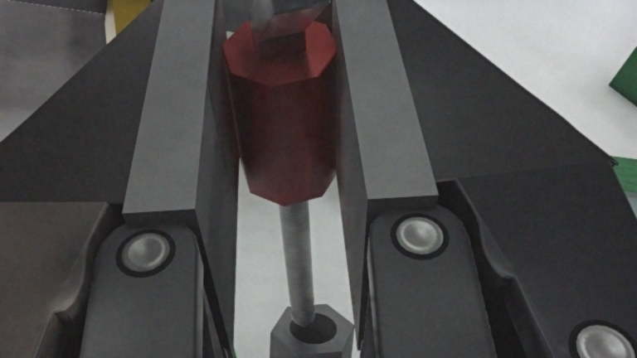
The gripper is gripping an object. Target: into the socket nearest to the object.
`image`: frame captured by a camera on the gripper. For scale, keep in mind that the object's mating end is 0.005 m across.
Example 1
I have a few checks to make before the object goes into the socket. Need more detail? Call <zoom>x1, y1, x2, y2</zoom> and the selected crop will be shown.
<zoom>170, 138, 390, 358</zoom>
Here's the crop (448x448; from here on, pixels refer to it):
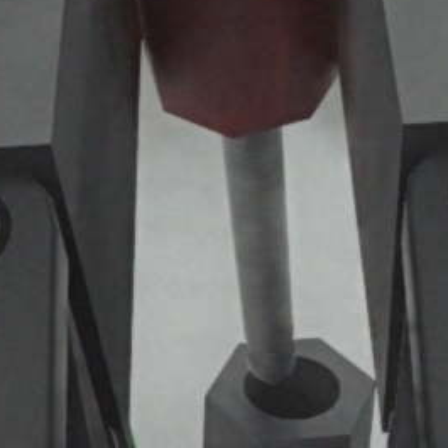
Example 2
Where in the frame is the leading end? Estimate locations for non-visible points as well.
(272, 375)
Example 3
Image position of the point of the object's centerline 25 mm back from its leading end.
(261, 245)
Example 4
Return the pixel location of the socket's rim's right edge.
(340, 389)
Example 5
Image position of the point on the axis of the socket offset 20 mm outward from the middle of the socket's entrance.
(303, 228)
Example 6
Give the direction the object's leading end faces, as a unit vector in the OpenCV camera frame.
[0.02, 0.65, 0.76]
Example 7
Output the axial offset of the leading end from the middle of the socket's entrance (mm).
1.9
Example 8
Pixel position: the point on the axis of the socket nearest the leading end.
(293, 372)
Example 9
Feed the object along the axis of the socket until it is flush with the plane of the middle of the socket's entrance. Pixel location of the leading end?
(271, 389)
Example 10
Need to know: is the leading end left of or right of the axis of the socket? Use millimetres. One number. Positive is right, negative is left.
-2.1
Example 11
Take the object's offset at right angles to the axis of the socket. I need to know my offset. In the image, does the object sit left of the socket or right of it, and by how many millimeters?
Left of it, 2.1 mm
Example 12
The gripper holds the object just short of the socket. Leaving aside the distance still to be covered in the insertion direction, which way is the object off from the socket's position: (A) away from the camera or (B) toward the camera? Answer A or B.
B
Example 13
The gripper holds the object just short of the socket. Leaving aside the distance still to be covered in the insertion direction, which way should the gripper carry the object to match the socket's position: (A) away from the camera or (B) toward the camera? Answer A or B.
A
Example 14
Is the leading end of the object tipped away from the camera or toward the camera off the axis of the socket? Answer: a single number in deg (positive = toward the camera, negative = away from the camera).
-24
